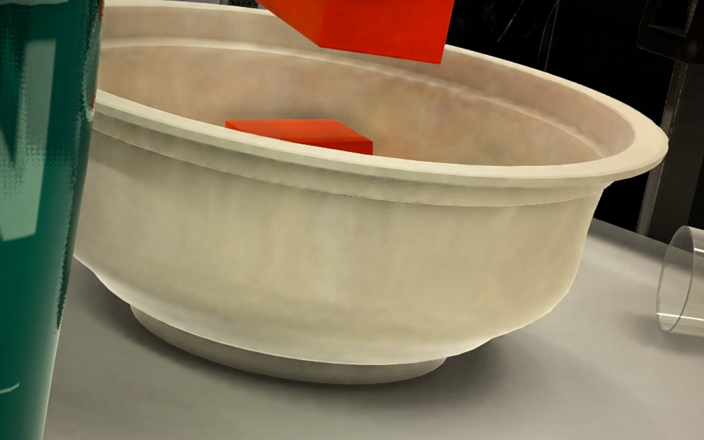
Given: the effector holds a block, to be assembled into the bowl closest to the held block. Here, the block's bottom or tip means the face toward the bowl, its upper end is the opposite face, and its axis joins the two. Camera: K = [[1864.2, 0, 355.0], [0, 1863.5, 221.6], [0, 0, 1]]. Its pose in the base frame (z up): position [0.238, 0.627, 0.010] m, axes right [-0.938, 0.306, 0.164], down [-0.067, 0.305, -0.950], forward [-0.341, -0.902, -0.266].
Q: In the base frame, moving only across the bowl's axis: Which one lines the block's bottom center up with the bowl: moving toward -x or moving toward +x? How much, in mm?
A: +x, 4.6 mm
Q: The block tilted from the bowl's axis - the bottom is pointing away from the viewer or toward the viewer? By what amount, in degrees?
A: toward, 1 deg
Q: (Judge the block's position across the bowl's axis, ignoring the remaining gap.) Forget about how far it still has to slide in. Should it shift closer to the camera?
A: Yes
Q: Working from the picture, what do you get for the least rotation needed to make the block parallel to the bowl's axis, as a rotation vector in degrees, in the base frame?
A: [-1, 2, 0]
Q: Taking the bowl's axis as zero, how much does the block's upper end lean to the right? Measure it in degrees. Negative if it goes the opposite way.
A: 2
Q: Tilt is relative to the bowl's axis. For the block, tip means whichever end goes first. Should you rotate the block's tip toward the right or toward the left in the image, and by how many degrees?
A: Toward the right, 2°
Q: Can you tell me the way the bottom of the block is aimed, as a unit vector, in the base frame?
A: [0.04, 0.01, -1.00]
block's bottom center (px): [339, 29]
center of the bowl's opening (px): [330, 77]
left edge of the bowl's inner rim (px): [26, 26]
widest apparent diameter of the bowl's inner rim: 619 px
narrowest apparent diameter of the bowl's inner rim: 121 px
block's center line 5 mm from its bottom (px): [343, 8]
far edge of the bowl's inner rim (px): [339, 26]
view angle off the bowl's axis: 79 deg
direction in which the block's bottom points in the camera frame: [-0.20, 0.95, 0.24]
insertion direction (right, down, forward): [-0.16, 0.95, 0.27]
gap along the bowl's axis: 8.9 mm
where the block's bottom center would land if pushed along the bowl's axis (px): [333, 66]
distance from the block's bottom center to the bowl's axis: 13.5 mm
